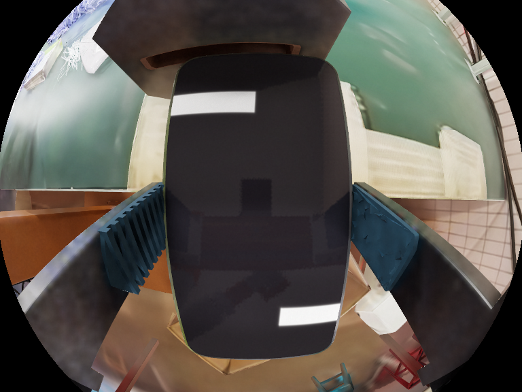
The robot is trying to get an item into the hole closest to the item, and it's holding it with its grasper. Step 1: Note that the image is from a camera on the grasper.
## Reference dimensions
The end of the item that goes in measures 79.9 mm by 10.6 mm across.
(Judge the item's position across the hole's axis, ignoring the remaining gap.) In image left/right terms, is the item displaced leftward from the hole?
No

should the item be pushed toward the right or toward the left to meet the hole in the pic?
toward the left

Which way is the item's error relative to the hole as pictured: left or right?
Right
